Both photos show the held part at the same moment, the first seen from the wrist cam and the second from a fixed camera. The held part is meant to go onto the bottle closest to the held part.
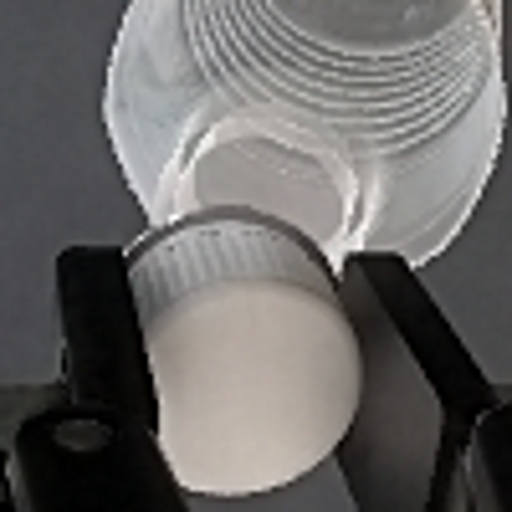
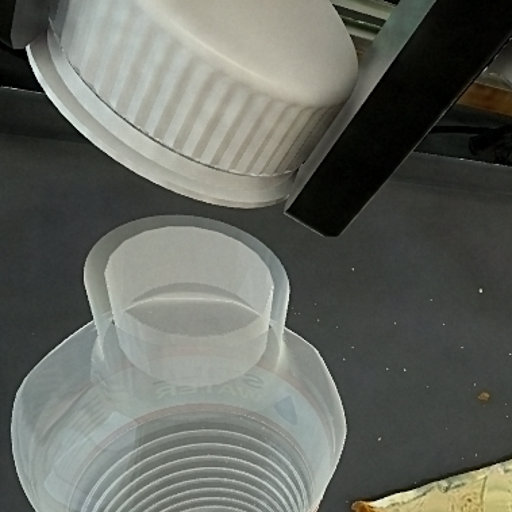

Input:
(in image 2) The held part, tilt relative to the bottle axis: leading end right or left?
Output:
Left

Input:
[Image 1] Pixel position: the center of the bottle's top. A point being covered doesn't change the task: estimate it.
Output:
(259, 219)

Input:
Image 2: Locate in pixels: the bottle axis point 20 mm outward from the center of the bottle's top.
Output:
(191, 171)

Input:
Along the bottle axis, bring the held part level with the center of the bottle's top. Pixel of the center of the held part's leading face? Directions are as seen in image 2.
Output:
(193, 279)

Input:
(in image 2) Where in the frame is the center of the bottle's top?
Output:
(195, 278)

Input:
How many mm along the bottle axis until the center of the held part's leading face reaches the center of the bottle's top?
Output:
29 mm

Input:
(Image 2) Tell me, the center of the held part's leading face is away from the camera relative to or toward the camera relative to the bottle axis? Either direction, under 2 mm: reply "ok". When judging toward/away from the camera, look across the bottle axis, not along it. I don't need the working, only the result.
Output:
ok

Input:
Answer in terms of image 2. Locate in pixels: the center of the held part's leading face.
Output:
(187, 107)

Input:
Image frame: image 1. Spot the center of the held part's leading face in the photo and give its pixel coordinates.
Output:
(218, 319)

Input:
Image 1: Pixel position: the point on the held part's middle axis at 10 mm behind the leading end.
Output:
(233, 362)

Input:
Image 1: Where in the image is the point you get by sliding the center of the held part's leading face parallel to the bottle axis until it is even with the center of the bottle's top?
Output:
(257, 220)

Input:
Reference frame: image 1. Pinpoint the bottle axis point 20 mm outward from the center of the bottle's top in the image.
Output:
(233, 284)

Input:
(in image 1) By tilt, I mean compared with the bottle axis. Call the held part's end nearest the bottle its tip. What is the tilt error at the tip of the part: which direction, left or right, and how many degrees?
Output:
Left, 18°

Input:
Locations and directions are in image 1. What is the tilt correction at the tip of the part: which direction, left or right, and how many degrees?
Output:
Right, 18°
